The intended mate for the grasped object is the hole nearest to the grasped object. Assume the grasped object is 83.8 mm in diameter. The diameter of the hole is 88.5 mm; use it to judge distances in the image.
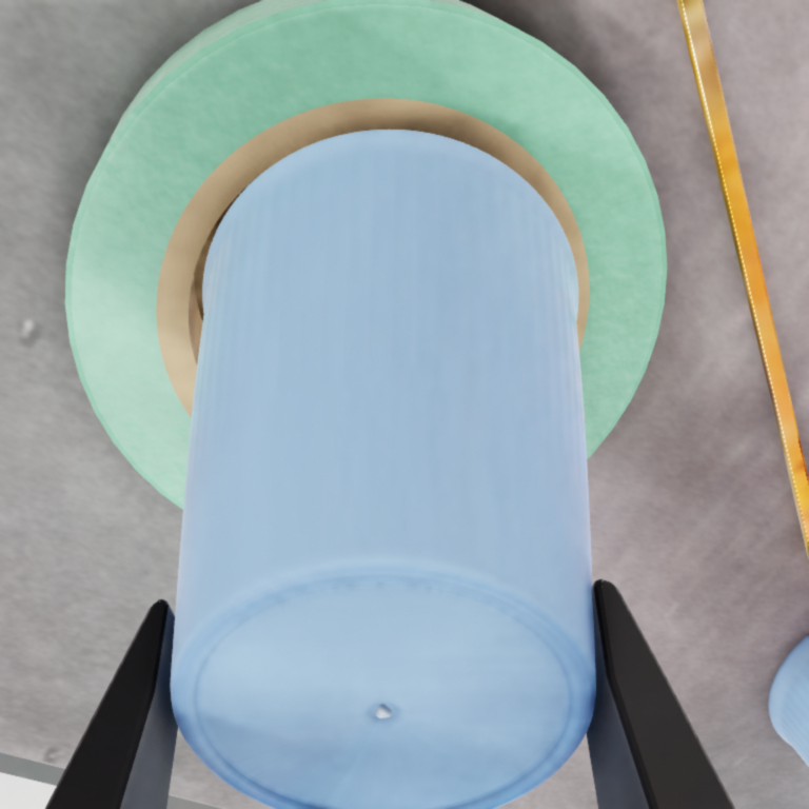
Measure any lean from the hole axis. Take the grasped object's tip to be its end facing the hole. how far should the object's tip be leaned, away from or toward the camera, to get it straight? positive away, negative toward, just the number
+4°
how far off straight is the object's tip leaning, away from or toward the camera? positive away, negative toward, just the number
-4°
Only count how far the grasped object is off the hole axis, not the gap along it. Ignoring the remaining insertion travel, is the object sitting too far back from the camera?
No.
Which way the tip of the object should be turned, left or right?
It should be turned to the left.
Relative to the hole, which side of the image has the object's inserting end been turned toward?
Right
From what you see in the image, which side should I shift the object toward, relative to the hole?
The left
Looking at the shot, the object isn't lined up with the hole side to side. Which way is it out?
Right
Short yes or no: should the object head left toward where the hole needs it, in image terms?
Yes
